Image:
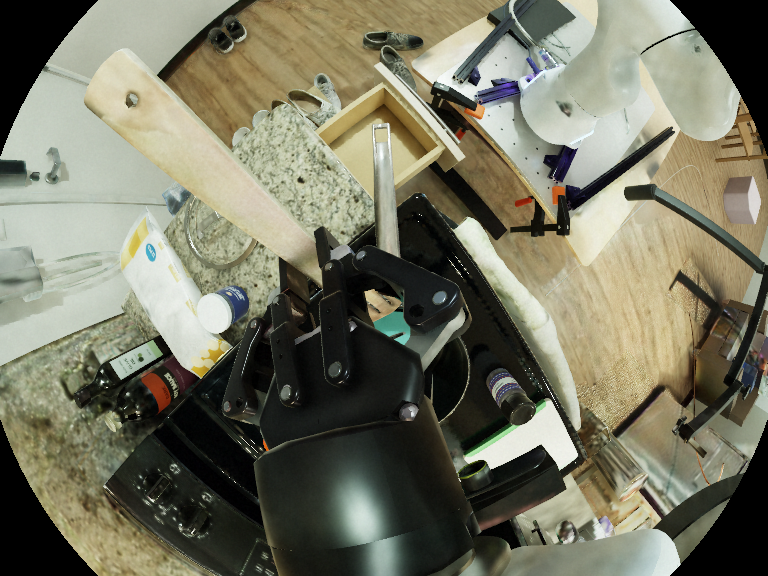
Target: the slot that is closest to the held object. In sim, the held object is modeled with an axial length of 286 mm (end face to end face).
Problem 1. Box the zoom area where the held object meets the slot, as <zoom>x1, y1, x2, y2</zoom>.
<zoom>240, 200, 430, 390</zoom>
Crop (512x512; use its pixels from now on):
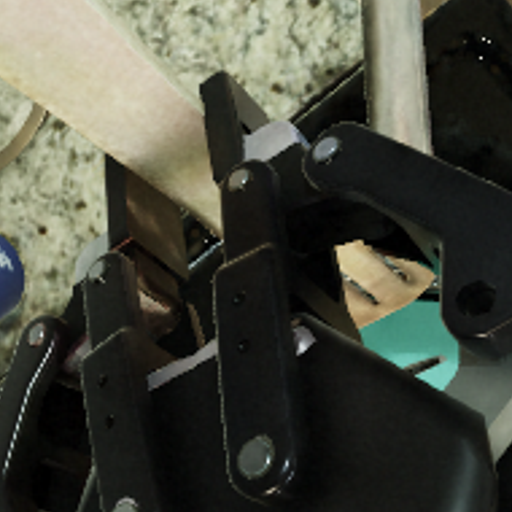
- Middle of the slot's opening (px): (388, 380)
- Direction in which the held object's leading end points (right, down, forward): [0.37, 0.38, 0.85]
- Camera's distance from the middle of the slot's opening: 36.5 cm
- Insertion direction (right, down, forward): [0.16, 0.22, 0.96]
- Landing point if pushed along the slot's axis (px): (414, 333)
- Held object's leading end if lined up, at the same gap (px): (353, 372)

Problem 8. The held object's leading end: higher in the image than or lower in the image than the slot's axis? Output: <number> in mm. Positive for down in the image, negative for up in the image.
-22.8

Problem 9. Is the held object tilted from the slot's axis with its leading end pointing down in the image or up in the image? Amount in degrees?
10° down

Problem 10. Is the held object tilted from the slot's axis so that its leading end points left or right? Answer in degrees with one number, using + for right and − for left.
13

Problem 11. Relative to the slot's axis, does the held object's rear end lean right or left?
Left
